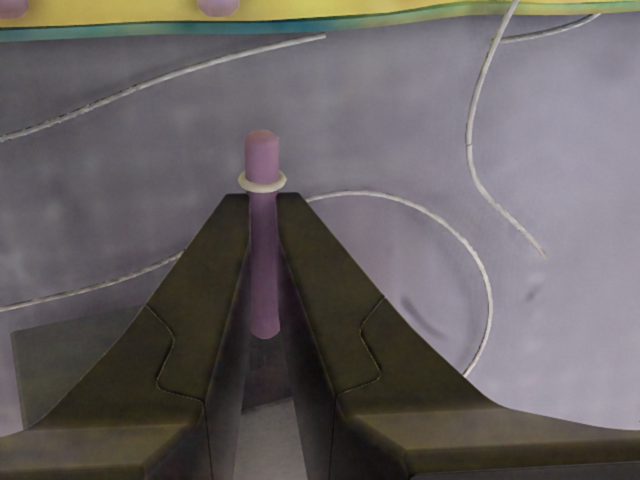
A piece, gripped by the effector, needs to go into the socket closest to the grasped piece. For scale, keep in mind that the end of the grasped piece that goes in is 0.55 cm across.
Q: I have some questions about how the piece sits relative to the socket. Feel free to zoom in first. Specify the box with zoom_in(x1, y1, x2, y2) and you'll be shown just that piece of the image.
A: zoom_in(120, 90, 410, 380)
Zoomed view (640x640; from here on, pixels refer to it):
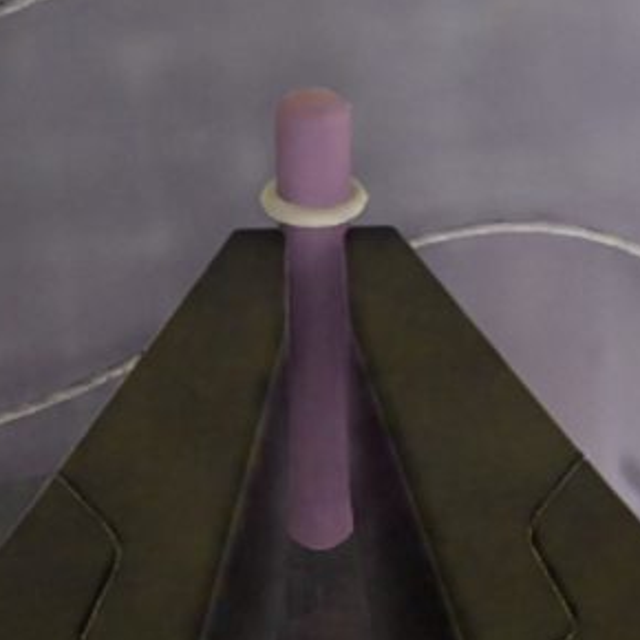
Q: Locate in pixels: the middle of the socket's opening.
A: [273, 595]
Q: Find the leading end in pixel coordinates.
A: [320, 534]
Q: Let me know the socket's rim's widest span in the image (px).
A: 99 px
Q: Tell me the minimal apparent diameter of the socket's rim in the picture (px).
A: 55 px
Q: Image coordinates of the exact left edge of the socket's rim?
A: [222, 598]
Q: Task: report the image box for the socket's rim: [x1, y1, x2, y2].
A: [223, 567, 323, 623]
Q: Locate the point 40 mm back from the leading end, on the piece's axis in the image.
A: [311, 97]
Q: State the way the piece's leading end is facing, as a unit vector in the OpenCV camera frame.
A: [-0.02, 0.86, 0.51]
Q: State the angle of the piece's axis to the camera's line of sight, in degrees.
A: 51.7 degrees
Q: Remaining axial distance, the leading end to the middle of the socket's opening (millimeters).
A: 4 mm
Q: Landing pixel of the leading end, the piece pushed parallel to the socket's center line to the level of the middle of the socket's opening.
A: [321, 577]
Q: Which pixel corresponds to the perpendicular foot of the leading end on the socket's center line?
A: [271, 551]
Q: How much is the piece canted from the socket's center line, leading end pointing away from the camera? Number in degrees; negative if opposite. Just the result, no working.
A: 6.9
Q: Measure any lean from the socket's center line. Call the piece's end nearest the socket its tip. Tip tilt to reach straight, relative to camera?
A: 6.9° toward the camera.
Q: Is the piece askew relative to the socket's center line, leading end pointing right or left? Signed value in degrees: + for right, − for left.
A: -0.6
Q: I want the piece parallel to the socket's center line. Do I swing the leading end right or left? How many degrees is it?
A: right, 0.6 degrees
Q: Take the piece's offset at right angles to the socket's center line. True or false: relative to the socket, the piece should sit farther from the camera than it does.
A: False
